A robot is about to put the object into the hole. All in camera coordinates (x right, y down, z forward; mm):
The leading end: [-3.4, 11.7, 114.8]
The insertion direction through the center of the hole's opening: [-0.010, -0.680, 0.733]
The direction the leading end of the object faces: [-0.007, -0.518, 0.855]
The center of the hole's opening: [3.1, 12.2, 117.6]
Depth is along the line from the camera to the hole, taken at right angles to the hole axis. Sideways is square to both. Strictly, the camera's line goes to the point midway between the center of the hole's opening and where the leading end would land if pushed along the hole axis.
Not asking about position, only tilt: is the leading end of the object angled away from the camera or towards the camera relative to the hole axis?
Away

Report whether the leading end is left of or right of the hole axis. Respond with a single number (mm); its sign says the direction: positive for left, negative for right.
6.5

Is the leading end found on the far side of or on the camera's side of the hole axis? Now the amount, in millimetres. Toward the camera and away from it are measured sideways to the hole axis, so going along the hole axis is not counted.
Camera's side, 2.3 mm
